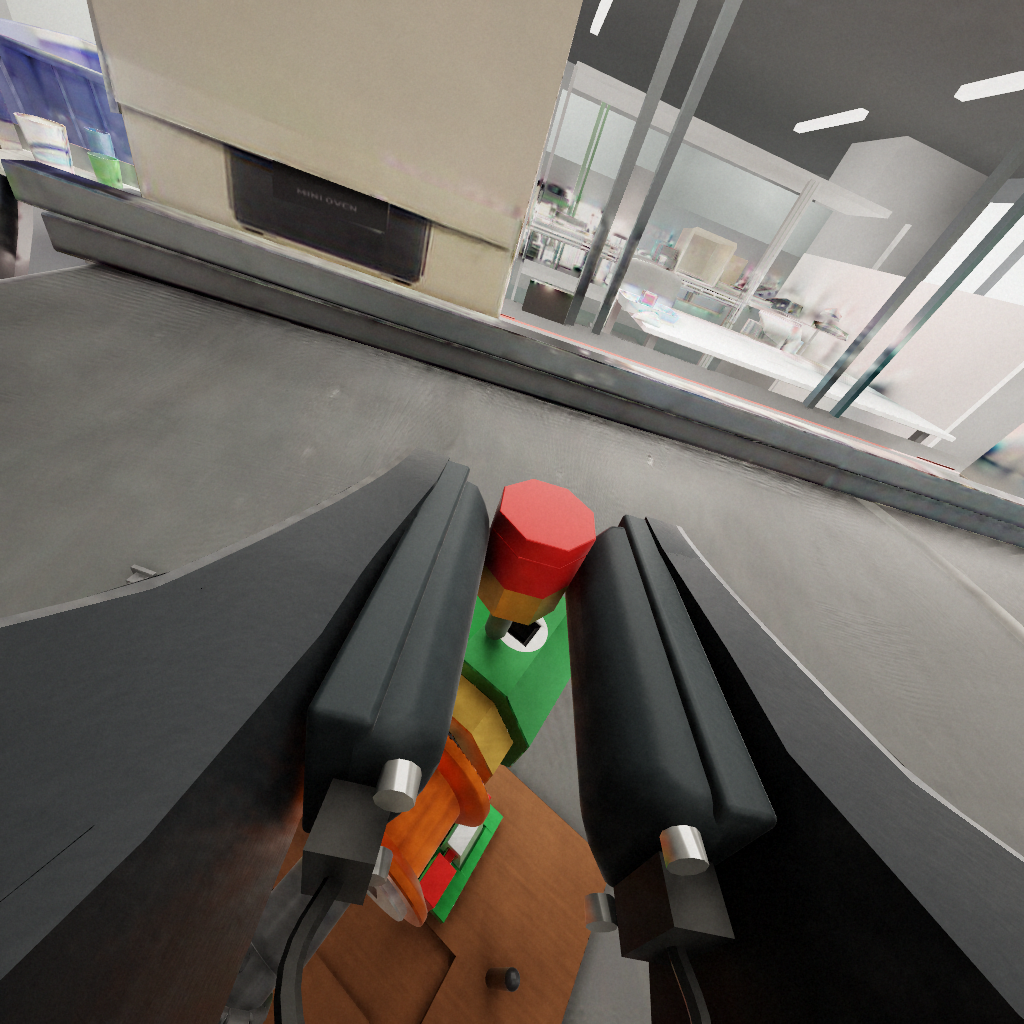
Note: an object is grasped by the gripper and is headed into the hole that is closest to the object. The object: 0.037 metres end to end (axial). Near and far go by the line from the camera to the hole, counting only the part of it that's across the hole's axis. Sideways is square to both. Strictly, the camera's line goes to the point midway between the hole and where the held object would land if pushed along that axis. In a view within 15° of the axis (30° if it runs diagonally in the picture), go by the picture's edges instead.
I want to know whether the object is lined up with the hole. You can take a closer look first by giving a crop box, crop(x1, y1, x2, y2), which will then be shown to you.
crop(390, 500, 580, 690)
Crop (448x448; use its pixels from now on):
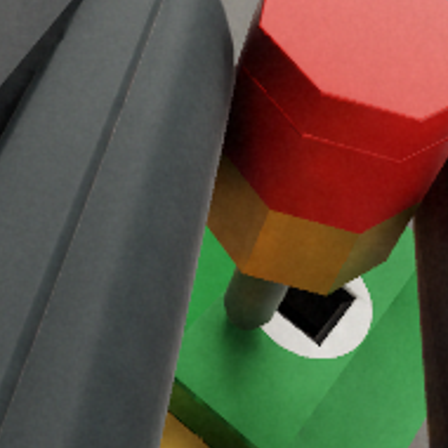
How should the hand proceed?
Move the object 4.7 mm right and 6.0 mm away from the camera. Then guide it straight in.
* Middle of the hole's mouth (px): (310, 297)
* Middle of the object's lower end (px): (244, 314)
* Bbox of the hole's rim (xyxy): [264, 256, 353, 341]
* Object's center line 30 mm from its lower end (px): (344, 95)
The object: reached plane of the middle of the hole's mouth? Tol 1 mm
Yes
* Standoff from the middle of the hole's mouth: 0.6 mm
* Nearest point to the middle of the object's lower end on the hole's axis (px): (312, 293)
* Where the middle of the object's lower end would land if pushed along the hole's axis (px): (242, 318)
